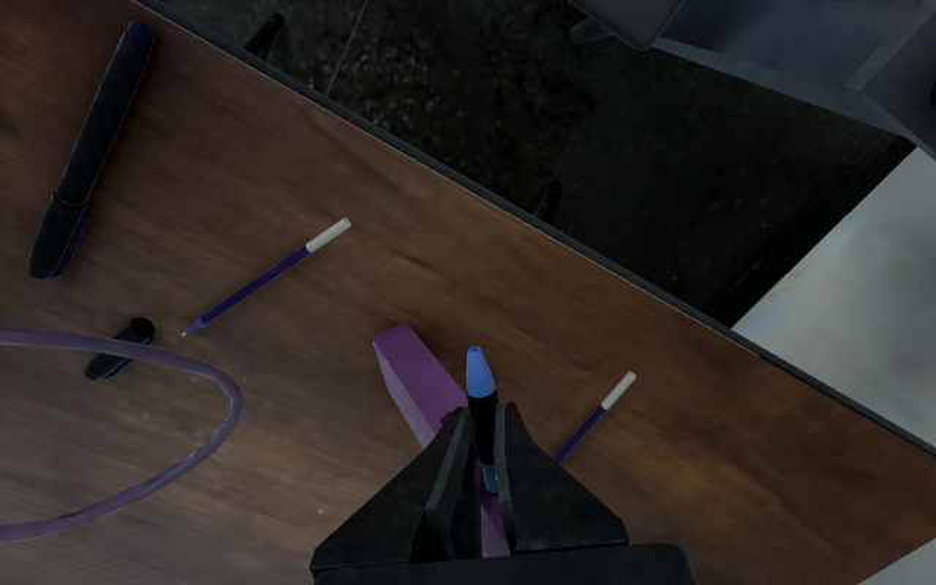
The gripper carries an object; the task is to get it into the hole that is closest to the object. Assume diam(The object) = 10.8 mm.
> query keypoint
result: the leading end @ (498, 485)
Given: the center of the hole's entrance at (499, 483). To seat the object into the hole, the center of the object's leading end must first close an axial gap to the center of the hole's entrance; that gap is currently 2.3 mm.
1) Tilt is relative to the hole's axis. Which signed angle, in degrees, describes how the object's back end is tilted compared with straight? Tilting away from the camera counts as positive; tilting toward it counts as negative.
+9°
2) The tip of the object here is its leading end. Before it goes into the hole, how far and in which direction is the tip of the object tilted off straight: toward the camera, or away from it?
9° toward the camera
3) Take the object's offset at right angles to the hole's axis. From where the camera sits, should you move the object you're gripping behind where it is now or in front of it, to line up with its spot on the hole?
Behind
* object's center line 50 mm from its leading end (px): (476, 360)
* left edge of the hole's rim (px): (483, 487)
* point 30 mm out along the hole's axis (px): (486, 422)
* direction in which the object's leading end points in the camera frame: [0.16, 0.93, 0.34]
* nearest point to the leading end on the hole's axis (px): (499, 479)
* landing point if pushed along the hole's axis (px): (499, 489)
